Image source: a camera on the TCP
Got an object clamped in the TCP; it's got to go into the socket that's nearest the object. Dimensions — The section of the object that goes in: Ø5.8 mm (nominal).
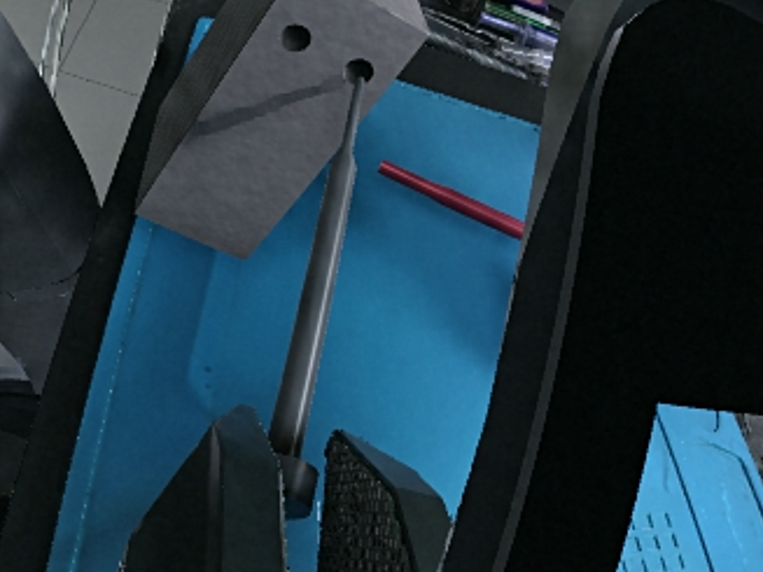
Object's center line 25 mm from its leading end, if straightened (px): [370, 139]
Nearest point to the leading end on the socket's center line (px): [360, 80]

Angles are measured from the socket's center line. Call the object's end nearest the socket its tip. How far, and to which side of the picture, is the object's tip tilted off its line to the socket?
12° to the right

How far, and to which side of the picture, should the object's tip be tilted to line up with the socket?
12° to the left
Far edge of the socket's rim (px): [360, 84]
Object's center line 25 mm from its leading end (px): [347, 143]
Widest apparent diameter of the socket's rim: 31 px
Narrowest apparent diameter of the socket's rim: 26 px
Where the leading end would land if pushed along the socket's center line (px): [358, 72]

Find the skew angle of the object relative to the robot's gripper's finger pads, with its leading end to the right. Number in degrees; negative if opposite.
3

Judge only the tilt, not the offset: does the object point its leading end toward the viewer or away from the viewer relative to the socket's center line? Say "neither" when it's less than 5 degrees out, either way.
neither

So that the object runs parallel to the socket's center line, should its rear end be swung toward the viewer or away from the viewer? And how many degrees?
Toward, 1 degree
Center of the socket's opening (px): [358, 72]
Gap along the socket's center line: 4.0 mm
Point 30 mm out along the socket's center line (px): [370, 142]
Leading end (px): [359, 80]
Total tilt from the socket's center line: 12 degrees
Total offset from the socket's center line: 0.1 mm
